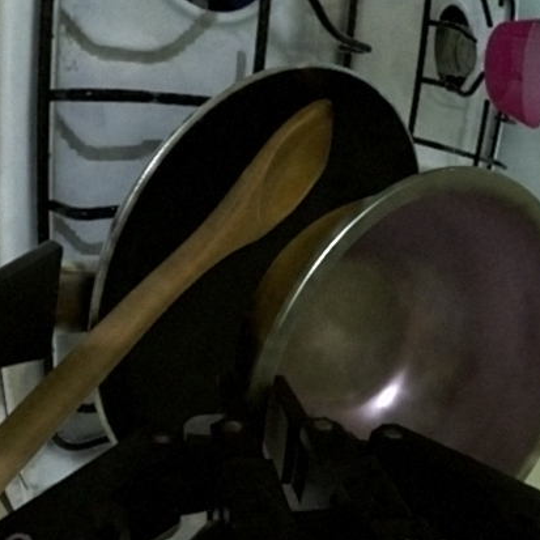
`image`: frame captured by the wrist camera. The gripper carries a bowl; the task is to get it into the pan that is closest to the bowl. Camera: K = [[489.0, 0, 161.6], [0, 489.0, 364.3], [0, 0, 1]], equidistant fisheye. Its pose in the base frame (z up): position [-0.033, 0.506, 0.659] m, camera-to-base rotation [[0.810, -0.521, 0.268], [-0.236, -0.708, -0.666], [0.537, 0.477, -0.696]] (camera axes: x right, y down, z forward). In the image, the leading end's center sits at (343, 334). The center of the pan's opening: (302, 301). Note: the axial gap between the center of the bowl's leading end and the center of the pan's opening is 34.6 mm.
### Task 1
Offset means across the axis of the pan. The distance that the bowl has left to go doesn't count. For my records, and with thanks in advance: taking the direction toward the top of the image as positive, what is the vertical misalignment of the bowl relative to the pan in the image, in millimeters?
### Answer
-4.7 mm

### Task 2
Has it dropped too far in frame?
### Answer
Yes

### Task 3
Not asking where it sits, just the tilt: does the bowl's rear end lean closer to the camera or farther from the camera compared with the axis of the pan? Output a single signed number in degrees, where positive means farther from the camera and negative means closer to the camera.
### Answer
-25

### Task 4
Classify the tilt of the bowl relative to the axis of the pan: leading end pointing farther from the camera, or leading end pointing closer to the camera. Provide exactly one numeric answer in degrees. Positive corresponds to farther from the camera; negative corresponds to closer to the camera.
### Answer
25

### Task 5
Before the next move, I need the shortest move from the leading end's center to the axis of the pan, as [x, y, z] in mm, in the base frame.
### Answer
[3.8, 2.8, 0.0]

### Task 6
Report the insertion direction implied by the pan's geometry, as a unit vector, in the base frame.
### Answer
[0.00, 0.00, -1.00]

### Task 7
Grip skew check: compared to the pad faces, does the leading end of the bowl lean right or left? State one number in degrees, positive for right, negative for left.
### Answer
-10

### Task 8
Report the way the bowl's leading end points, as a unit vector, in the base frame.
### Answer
[0.28, -0.32, -0.90]

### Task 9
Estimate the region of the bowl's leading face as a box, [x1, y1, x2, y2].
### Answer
[268, 252, 407, 410]

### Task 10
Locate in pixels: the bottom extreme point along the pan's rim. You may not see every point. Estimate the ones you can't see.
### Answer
(196, 483)

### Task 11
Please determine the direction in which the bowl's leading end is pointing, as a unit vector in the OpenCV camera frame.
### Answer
[-0.18, -0.35, 0.92]

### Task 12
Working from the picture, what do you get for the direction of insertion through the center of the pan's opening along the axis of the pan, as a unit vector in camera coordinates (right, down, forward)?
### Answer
[-0.54, -0.48, 0.70]

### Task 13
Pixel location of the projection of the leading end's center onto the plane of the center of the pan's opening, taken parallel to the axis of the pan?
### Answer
(297, 308)
